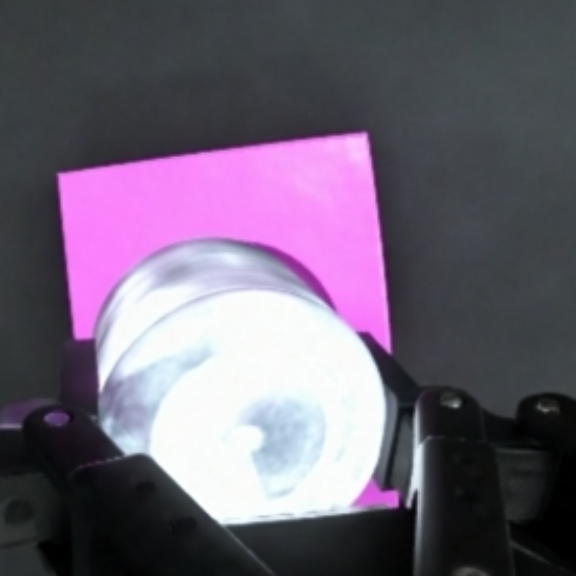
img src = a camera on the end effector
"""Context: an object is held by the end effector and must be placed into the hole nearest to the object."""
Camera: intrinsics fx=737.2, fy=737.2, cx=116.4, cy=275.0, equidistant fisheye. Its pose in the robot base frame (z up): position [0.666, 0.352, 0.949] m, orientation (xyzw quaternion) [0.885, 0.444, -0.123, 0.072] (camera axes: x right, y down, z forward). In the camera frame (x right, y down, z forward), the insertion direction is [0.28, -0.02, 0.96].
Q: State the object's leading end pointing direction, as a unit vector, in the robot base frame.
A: [-0.36, -0.12, -0.92]
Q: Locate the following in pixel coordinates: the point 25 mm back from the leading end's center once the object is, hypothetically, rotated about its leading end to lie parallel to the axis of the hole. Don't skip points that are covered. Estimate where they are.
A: (180, 373)
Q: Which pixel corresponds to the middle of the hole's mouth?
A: (229, 357)
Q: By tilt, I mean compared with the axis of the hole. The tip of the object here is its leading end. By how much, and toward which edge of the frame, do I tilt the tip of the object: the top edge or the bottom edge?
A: 13° toward the bottom edge
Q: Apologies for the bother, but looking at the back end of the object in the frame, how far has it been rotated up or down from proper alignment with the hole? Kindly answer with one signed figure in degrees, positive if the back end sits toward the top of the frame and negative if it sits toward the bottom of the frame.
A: -13°
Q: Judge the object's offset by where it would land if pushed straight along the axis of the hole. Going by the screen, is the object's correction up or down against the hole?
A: The correction is down on the screen.
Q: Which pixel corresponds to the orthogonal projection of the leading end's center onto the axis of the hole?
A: (217, 368)
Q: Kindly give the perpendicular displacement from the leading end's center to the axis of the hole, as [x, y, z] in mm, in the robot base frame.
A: [4.4, 2.2, 0.0]
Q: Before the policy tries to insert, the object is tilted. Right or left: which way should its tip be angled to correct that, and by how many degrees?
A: Right, 18 degrees
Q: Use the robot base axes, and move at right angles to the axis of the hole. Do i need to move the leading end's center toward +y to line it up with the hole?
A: Yes
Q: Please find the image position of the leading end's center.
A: (200, 359)
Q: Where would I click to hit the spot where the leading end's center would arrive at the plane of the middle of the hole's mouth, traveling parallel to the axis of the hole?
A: (213, 349)
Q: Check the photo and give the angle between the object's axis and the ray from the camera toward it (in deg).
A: 22
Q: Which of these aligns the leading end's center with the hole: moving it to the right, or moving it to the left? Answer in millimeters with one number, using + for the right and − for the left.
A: 4
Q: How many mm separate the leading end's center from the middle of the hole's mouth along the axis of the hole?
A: Unclear from nearly end-on: about 14 to 35 mm. A look from the side would settle it.
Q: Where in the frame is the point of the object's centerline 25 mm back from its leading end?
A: (216, 397)
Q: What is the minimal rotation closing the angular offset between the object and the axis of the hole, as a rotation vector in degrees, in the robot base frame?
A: [7, -21, 0]
